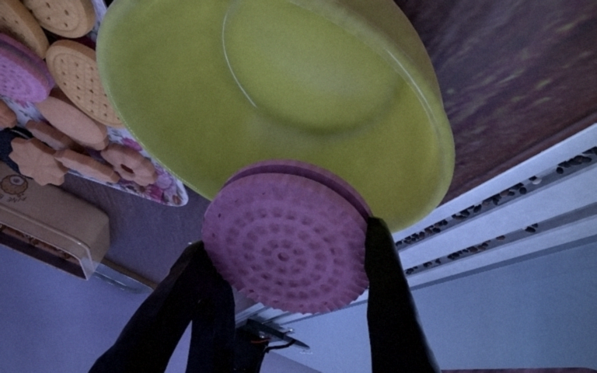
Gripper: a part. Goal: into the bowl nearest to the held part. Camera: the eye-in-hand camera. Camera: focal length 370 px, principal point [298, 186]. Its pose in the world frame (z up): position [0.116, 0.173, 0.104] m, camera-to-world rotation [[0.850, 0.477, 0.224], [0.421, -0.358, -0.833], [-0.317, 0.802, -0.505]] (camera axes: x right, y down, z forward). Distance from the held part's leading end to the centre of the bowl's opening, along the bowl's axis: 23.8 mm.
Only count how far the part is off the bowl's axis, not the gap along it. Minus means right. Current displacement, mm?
-18 mm
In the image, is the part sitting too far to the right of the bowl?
Yes
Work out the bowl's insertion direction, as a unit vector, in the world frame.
[0.00, 0.00, -1.00]
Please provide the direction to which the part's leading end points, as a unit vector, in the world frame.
[0.11, -0.37, -0.92]
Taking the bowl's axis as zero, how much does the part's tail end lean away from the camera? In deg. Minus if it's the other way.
-23
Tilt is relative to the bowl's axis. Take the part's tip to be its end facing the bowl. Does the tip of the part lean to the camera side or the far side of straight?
It leans to the far side, by 23°.
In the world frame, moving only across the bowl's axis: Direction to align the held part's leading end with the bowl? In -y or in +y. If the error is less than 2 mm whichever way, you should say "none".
-y
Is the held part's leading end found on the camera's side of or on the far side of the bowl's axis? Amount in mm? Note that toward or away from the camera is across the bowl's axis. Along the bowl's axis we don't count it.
6 mm to the camera's side
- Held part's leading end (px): [294, 228]
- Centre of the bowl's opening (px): [264, 153]
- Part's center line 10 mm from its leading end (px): [285, 253]
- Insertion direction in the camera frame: [0.32, -0.80, 0.51]
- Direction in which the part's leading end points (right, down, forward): [0.23, -0.55, 0.80]
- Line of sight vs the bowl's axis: 57 degrees
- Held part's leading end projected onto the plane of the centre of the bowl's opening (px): [318, 165]
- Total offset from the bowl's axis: 19 mm
